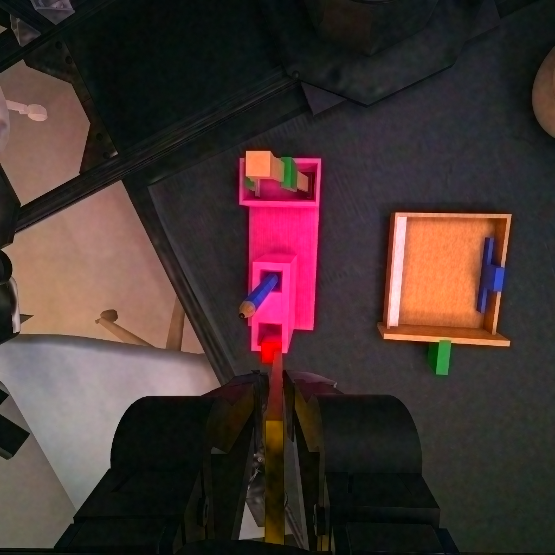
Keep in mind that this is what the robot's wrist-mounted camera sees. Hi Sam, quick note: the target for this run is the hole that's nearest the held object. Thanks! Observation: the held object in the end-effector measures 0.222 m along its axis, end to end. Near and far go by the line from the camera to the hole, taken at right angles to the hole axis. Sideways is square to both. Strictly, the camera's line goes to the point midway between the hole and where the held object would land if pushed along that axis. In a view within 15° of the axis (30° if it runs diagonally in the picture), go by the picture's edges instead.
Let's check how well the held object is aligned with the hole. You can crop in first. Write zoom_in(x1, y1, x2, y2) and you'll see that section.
zoom_in(220, 290, 320, 390)
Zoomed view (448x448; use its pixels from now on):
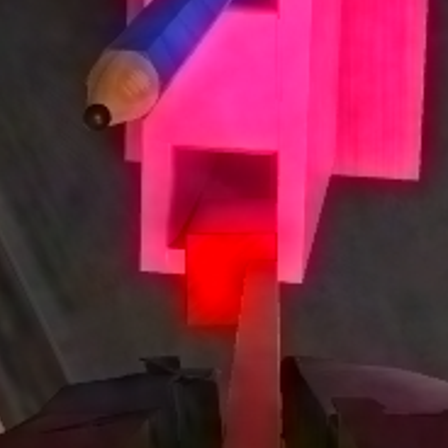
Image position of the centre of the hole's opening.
[222, 199]
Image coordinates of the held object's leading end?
[239, 236]
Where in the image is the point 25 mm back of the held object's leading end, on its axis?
[236, 251]
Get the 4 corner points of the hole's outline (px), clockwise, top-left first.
[170, 144], [276, 151], [273, 253], [168, 246]
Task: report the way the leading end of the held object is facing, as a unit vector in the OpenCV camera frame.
[0.01, 0.08, 1.00]
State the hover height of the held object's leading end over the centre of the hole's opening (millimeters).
5.6
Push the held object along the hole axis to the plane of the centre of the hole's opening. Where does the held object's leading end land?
[243, 226]
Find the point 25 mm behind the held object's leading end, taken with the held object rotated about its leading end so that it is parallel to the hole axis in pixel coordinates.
[220, 284]
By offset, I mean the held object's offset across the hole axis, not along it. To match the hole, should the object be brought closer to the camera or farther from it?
Closer
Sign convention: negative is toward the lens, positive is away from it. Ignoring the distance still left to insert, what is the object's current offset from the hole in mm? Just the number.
3.6
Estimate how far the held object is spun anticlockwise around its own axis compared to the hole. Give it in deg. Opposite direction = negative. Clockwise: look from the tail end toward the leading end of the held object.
3
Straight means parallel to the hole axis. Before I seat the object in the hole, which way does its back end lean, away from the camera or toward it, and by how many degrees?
Toward the camera, by 16 degrees.
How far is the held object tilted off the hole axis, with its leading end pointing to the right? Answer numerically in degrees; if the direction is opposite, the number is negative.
-1
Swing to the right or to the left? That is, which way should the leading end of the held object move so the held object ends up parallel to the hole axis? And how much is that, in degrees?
1° right
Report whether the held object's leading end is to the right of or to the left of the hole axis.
Right
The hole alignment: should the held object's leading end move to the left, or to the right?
Left
